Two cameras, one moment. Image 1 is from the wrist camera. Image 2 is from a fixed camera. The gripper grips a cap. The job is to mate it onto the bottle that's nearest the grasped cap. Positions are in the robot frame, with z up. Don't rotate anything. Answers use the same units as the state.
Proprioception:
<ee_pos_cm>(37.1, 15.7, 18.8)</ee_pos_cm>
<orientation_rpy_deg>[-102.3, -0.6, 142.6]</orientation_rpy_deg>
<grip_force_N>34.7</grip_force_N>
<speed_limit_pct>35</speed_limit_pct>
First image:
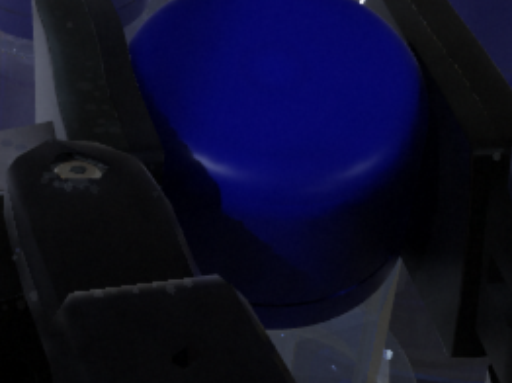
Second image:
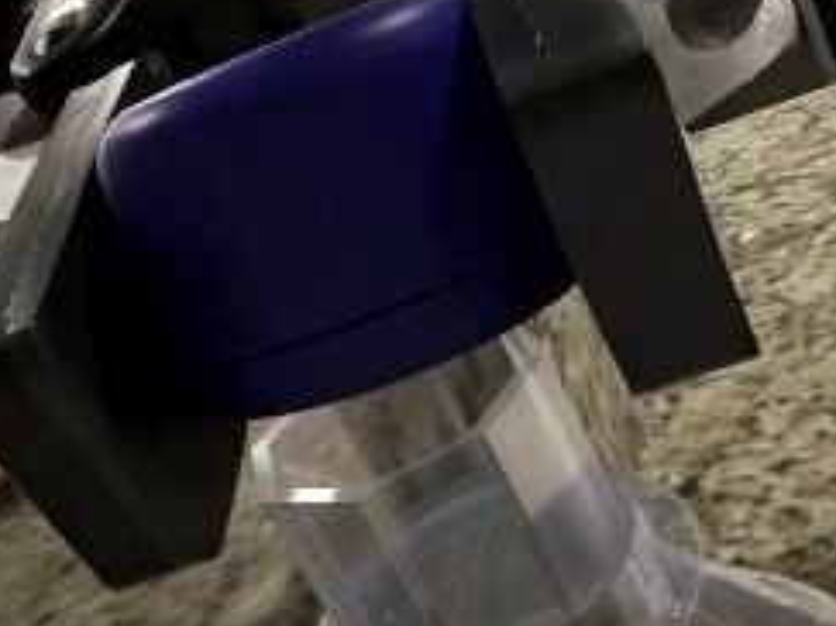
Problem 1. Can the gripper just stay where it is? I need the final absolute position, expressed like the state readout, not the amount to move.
(37.1, 15.7, 18.8)

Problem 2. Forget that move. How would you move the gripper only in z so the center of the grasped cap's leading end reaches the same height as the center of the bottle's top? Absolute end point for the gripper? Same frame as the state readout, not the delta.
(37.1, 15.7, 18.2)
